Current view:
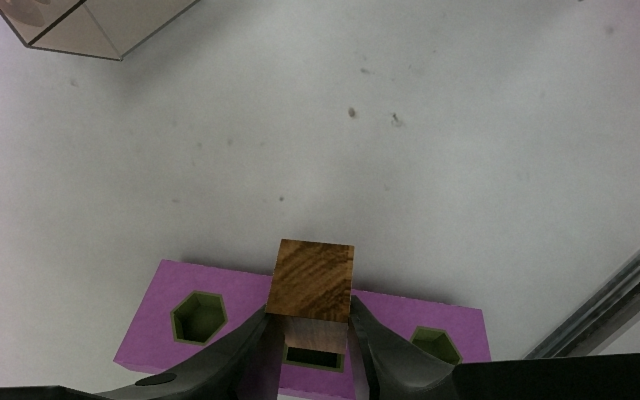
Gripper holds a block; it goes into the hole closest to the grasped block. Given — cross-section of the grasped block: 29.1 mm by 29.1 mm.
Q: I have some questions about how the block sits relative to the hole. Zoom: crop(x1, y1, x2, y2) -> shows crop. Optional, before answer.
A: crop(240, 230, 410, 400)
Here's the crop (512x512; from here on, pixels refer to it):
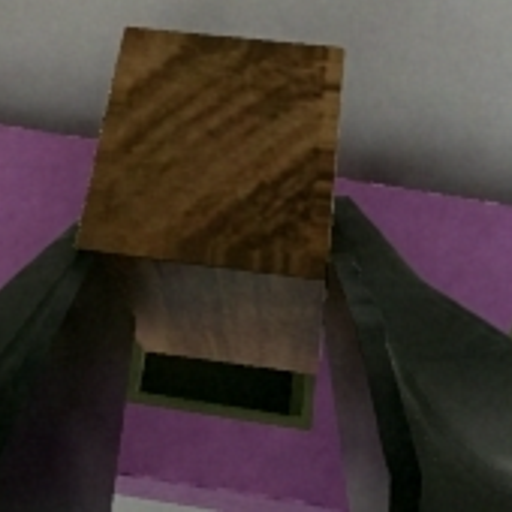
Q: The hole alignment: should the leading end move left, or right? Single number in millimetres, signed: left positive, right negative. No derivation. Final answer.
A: -0.3
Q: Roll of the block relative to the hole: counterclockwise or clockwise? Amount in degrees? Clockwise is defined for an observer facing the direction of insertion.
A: clockwise, 0.5°
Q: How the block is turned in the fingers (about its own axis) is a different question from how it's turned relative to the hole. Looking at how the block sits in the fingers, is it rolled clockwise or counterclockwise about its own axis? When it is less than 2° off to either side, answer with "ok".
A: clockwise
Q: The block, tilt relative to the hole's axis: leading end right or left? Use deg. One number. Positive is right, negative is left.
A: 7.1
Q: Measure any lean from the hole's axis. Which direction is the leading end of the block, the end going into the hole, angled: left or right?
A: right
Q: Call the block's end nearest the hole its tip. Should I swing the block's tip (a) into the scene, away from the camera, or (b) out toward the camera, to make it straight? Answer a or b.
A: b
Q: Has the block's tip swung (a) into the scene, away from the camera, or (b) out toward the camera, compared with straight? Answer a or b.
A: a
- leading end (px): (241, 271)
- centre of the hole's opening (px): (229, 317)
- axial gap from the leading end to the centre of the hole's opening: 26.8 mm
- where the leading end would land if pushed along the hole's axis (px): (228, 315)
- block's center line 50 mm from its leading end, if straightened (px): (277, 147)
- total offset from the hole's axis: 0.4 mm
